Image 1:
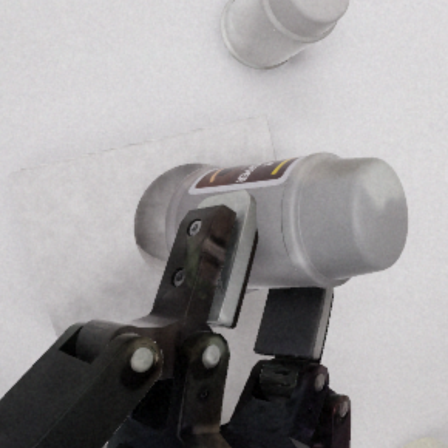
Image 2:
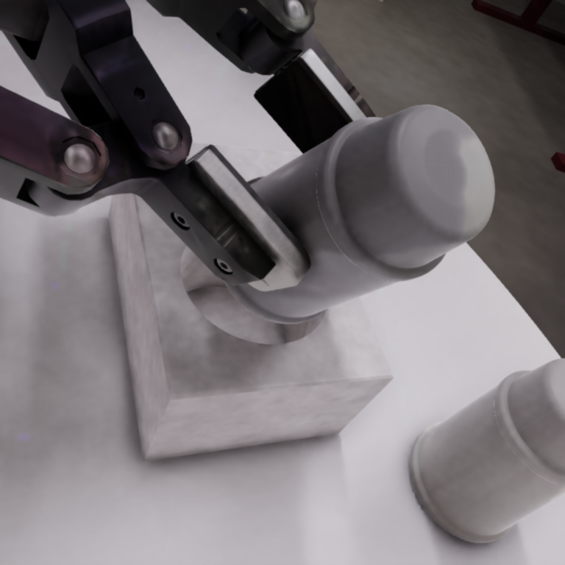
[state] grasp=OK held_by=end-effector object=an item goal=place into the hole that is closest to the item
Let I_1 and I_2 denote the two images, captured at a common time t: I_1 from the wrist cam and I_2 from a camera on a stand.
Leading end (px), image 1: (215, 228)
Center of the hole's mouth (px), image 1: (196, 225)
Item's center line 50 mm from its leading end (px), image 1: (331, 222)
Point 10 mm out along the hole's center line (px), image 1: (203, 230)
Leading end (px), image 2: (281, 250)
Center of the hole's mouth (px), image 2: (257, 278)
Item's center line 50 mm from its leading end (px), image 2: (387, 196)
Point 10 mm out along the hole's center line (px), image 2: (267, 259)
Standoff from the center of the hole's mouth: 0.018 m
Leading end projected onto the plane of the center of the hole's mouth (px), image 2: (262, 285)
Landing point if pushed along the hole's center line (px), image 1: (203, 221)
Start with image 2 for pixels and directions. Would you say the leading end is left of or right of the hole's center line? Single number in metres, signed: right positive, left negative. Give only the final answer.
0.003
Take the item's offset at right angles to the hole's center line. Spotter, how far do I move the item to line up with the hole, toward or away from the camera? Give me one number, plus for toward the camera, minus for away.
-2 mm
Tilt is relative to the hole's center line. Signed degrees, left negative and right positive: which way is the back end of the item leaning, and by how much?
+18°
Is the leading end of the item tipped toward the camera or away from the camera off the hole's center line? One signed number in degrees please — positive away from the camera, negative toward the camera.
20
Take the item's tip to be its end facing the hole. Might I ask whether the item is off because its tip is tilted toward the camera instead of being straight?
No
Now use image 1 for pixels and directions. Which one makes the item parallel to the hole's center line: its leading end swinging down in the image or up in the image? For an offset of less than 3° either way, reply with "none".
Up
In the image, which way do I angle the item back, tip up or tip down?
Tip up
